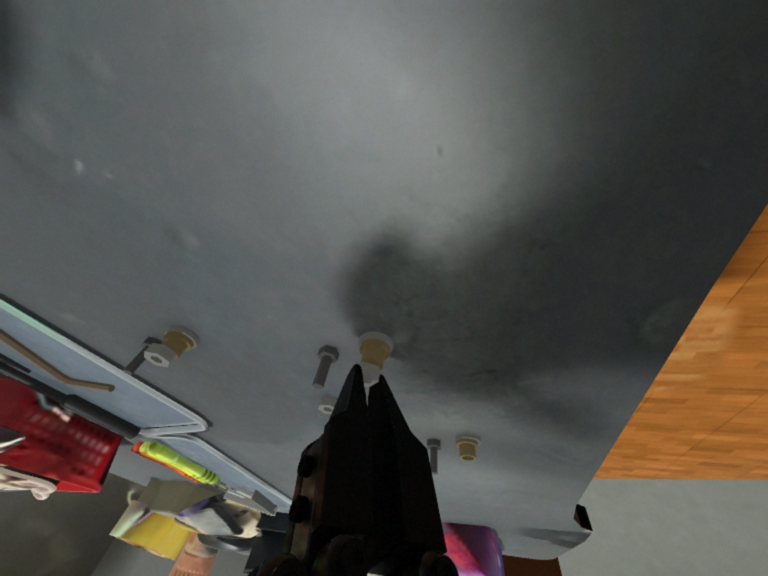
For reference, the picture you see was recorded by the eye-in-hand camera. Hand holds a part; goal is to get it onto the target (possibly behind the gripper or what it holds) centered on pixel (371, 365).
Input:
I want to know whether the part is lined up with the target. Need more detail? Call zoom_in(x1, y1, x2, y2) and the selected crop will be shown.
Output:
zoom_in(310, 330, 410, 430)
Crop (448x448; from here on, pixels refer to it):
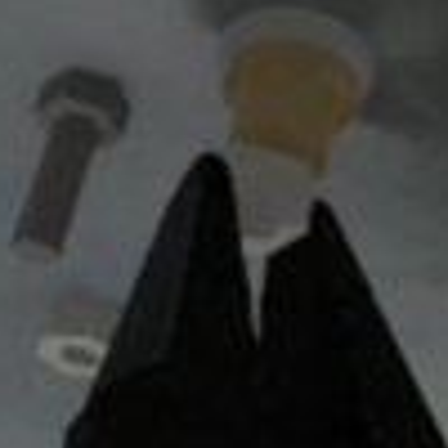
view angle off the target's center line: 57°
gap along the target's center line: 0.0025 m
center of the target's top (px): (277, 157)
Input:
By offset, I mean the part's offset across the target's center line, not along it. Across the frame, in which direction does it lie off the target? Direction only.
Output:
left
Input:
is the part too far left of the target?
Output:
yes
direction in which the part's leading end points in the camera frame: [0.14, -0.72, 0.68]
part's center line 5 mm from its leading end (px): (246, 226)
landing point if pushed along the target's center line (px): (261, 154)
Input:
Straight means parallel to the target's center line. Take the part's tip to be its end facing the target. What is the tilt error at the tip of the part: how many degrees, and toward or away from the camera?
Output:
6° toward the camera
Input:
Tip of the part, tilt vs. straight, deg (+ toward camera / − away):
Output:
6°
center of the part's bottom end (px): (256, 176)
